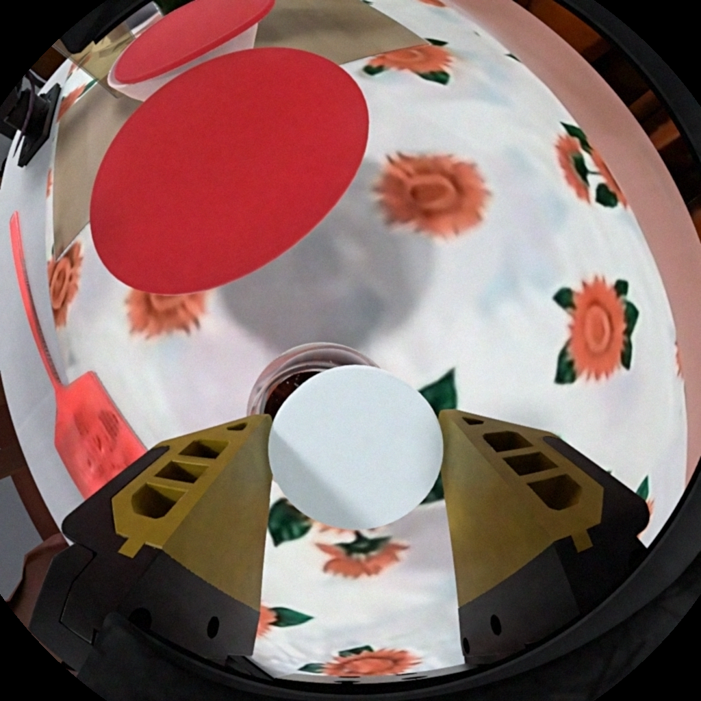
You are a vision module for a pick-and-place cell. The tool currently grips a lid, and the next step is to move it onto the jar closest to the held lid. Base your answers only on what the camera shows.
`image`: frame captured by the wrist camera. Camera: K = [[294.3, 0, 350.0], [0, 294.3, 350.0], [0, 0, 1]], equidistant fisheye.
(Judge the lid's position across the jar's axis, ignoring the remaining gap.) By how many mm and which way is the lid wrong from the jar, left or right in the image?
14.6 mm right

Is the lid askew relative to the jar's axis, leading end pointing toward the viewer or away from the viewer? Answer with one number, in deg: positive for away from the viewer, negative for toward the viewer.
1

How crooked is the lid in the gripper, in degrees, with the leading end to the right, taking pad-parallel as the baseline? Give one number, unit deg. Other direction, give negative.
0

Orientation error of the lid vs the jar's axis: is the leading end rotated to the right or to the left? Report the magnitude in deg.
0°

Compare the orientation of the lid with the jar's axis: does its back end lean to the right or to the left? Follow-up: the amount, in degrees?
0°
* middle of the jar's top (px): (315, 436)
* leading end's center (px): (355, 446)
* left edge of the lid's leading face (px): (276, 428)
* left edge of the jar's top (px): (246, 418)
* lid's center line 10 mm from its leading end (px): (355, 457)
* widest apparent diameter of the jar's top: 143 px
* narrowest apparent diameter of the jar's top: 133 px
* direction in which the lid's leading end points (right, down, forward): [0.01, -0.01, 1.00]
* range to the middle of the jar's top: 10.6 cm
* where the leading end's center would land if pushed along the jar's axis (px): (355, 444)
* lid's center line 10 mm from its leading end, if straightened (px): (355, 457)
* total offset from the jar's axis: 14.6 mm
